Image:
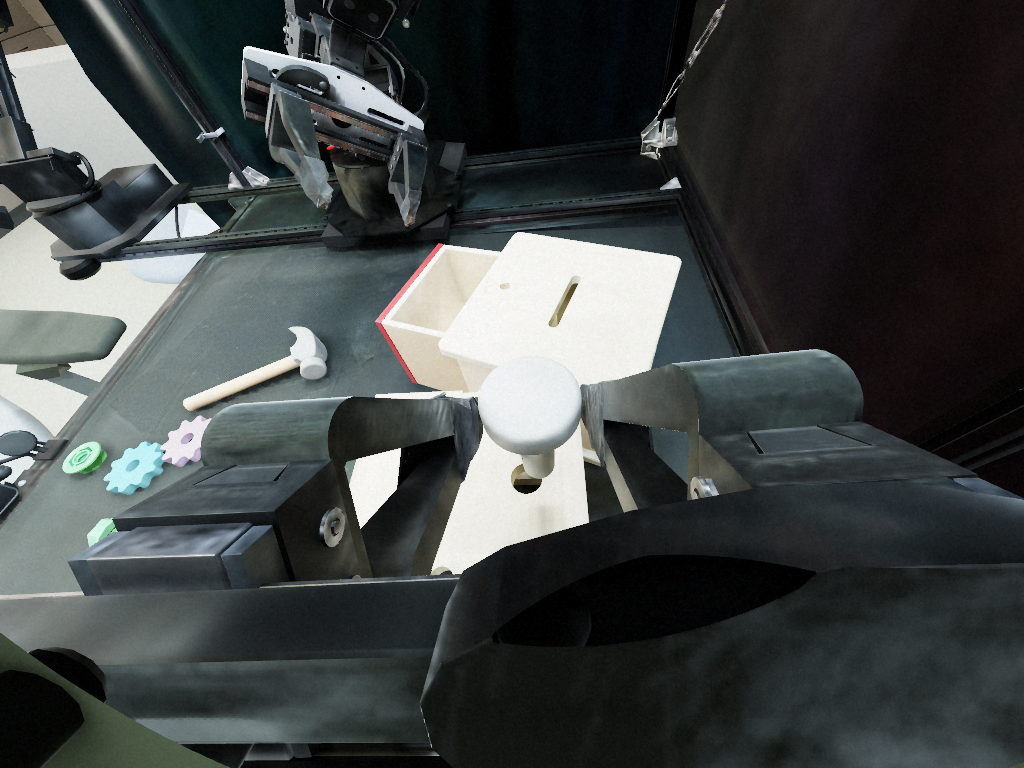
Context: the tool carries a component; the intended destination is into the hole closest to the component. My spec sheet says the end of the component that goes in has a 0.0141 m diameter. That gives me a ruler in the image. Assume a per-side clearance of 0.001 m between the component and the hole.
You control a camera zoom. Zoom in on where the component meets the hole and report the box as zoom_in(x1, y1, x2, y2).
zoom_in(470, 380, 620, 530)
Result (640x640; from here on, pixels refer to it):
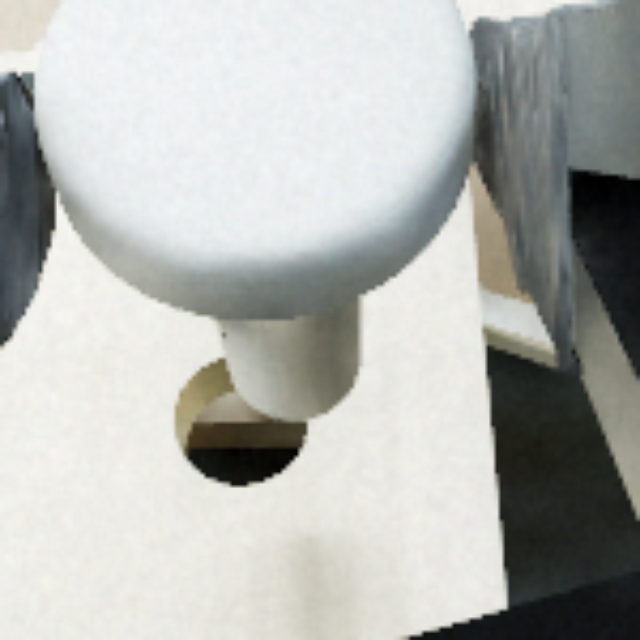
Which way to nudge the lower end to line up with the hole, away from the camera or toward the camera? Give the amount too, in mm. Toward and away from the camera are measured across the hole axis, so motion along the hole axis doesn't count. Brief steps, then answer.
Lower end at (294,359), hole at (241,418)
Gap along the axis ≈ 28.3 mm
Pushed straight in, it lands at (309,451)
Its miss has a component of 45.9 px toward the camera
Scale that way ≈ 8.15 px/mm
Offset = 45.9 / 8.15 = 5.6 mm
Answer: Away, 5.6 mm
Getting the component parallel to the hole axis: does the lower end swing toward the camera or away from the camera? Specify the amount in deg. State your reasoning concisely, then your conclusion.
If it were straight, the component would be seen about 22° from end-on
It's seen about 24° from end-on
Its upper end leans 24 - 22 = 2° away from the camera, so its lower end points toward the camera
Answer: Away, 2 deg
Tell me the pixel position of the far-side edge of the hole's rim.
(229,355)
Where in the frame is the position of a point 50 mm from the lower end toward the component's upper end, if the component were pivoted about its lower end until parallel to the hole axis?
(256,109)
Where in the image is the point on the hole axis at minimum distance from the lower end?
(217,323)
